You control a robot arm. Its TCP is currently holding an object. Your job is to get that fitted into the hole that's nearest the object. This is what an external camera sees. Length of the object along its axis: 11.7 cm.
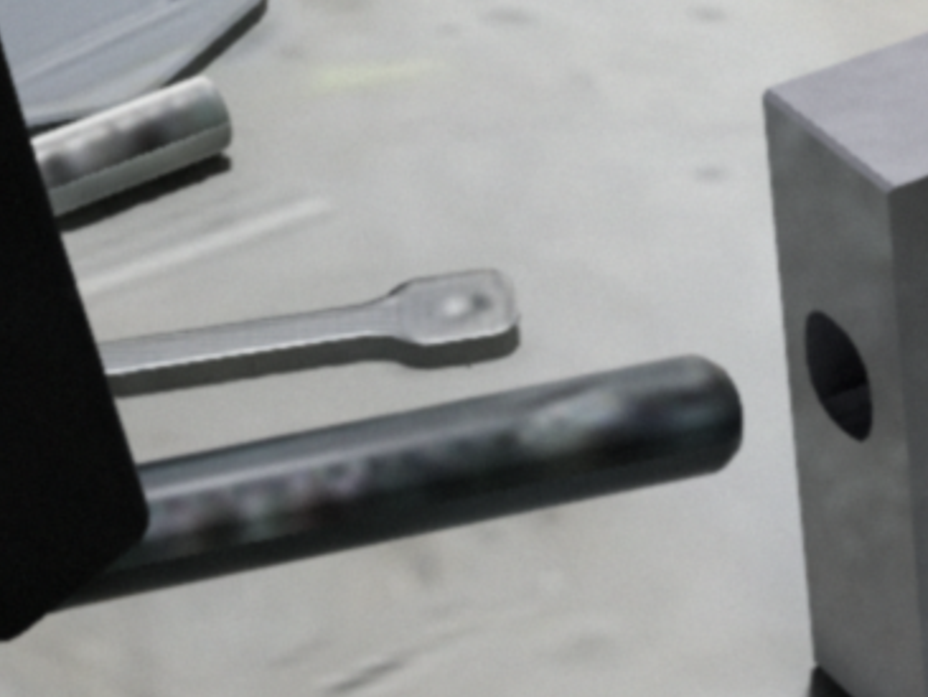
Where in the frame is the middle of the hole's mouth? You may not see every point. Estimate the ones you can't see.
[838, 375]

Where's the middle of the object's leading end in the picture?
[730, 407]

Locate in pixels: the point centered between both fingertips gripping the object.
[60, 544]

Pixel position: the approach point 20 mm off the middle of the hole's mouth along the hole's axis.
[610, 461]

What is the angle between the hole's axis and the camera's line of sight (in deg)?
66.6 degrees

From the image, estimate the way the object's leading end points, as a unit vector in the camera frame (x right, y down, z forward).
[0.92, -0.19, 0.34]

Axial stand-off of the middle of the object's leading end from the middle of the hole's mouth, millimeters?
9.5 mm

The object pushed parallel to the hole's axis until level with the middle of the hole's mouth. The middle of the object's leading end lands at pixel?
[837, 367]

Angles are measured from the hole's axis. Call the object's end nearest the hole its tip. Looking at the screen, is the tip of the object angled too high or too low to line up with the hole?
Too low

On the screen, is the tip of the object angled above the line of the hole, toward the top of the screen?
No

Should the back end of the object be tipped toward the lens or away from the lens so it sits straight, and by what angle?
Toward the lens, 3.7°

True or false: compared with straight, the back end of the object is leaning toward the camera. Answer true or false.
false
